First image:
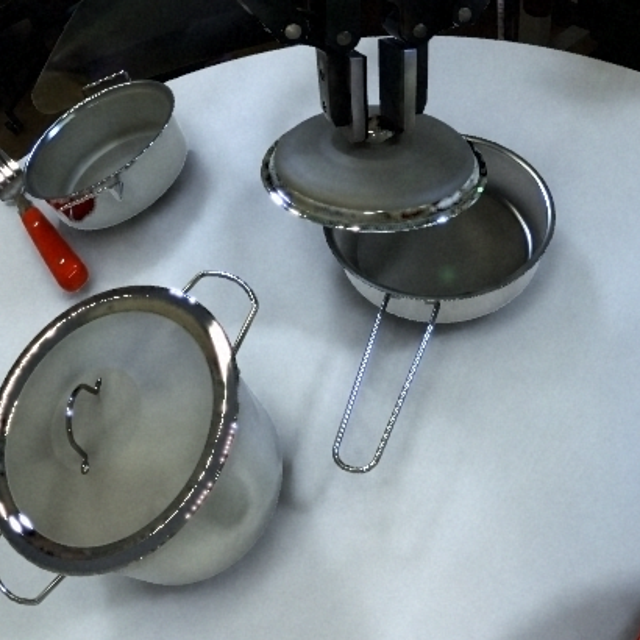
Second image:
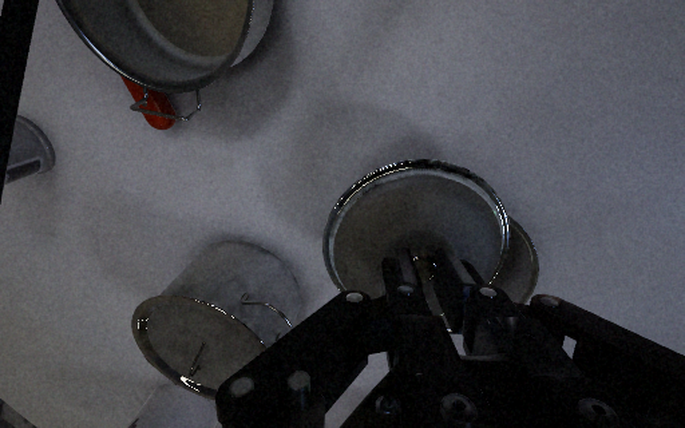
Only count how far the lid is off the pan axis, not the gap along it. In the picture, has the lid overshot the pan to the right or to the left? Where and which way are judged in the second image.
It has overshot to the left.
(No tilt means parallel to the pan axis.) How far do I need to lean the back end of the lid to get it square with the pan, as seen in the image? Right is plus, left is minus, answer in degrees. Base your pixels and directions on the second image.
-11.9°
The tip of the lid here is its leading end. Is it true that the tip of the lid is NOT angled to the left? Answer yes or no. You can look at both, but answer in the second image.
no
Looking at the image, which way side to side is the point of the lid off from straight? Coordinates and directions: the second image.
Left
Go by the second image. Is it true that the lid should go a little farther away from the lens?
Yes
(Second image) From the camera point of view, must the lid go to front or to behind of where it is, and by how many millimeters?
To behind, 25.8 mm
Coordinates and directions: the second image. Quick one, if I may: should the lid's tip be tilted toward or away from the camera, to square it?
Toward
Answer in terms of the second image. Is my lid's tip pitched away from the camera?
Yes.
